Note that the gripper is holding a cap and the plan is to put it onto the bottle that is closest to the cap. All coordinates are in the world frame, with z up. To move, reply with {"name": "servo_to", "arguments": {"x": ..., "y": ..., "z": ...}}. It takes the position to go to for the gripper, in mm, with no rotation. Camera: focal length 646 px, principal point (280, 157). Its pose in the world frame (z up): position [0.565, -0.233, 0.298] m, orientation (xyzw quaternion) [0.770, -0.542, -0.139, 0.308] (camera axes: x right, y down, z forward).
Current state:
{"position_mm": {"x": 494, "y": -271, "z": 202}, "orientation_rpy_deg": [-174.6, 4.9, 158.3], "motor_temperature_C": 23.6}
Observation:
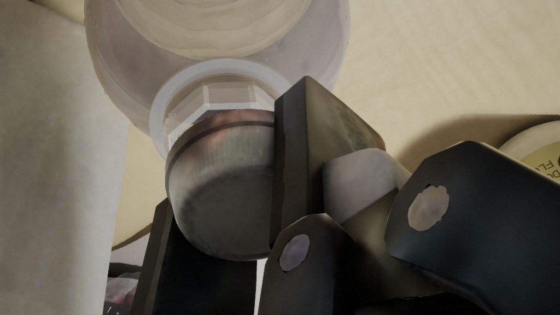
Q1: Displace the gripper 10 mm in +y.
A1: {"name": "servo_to", "arguments": {"x": 494, "y": -261, "z": 202}}

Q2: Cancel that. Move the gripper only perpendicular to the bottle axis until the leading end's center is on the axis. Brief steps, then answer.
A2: Now at {"x": 494, "y": -271, "z": 202}
Move by {"x": -1, "y": 2, "z": 0}
x: 494 - 1 = 493
y: -271 + 2 = -269
z: 202 + 0 = 202
=> {"name": "servo_to", "arguments": {"x": 493, "y": -269, "z": 202}}
